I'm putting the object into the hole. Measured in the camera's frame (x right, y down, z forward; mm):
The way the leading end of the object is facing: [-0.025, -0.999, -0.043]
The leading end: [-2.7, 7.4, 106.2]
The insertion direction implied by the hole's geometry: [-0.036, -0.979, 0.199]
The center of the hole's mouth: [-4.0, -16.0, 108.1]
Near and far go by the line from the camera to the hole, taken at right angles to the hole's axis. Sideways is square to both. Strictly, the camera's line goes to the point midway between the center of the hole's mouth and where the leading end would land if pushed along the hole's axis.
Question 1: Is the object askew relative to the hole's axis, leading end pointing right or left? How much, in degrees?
0 deg

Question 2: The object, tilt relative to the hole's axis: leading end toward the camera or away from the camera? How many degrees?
toward, 14 deg

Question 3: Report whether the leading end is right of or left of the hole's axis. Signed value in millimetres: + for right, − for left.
0.5

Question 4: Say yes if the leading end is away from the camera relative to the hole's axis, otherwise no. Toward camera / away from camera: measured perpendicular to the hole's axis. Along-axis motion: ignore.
yes
